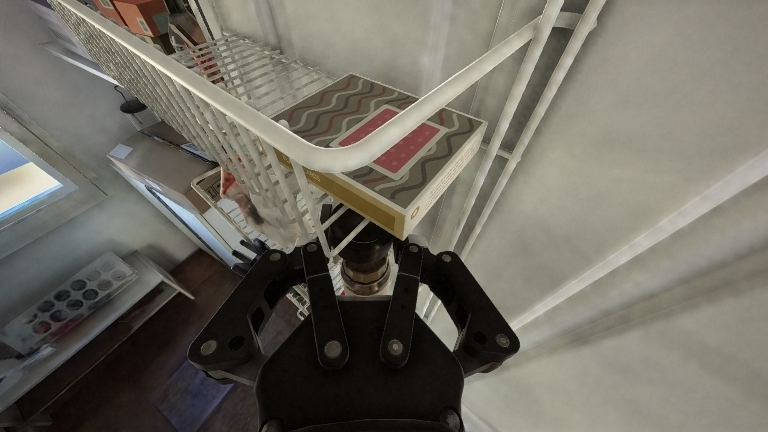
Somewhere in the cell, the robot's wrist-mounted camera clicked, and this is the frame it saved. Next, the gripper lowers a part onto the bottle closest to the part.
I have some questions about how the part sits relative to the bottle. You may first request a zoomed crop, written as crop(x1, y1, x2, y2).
crop(290, 180, 420, 310)
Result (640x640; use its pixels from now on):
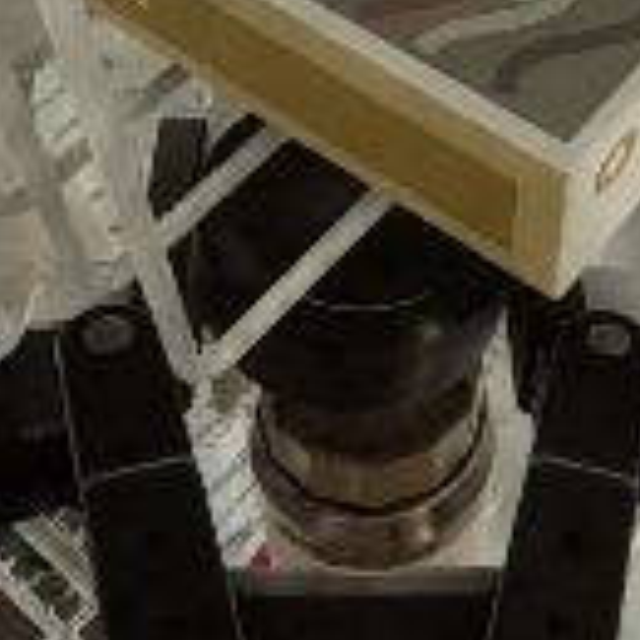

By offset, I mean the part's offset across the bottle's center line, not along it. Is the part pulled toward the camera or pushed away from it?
pulled

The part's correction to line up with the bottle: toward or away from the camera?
Away

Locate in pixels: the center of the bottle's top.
[368, 361]

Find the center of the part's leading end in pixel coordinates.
[352, 277]

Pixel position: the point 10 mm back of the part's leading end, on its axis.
[355, 237]

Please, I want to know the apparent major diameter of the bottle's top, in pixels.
228 px

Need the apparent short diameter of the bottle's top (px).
198 px

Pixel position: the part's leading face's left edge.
[196, 283]

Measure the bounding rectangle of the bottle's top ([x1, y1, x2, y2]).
[254, 266, 482, 465]

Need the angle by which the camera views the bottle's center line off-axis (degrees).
30°

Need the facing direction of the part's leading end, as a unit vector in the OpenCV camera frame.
[-0.10, 0.61, 0.78]

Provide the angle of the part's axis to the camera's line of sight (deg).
33°

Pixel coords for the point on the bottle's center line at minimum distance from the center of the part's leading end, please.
[360, 248]

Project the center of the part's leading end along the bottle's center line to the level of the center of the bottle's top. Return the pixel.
[361, 387]

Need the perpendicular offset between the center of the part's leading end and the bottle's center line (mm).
5.1 mm

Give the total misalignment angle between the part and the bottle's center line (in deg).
5°
